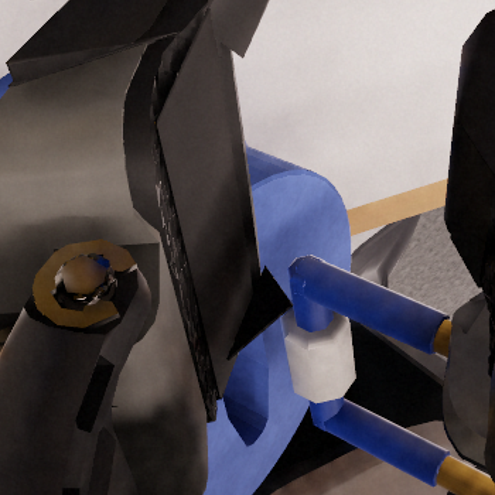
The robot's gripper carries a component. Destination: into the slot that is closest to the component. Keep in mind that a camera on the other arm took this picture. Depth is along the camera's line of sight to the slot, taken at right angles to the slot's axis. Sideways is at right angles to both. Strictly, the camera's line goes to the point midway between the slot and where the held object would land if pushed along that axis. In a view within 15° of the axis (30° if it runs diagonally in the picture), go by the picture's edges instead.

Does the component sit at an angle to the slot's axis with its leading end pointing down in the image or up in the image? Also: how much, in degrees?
Down, 0.4°

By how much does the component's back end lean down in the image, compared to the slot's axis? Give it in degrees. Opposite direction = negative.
-0.4

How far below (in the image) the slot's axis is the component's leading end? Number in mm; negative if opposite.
-14

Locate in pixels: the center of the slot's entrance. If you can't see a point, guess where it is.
(243, 367)

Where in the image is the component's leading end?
(292, 335)

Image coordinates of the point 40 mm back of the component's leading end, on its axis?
(416, 395)

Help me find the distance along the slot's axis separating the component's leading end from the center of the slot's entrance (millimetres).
10 mm

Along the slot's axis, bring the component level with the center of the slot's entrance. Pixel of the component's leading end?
(262, 321)
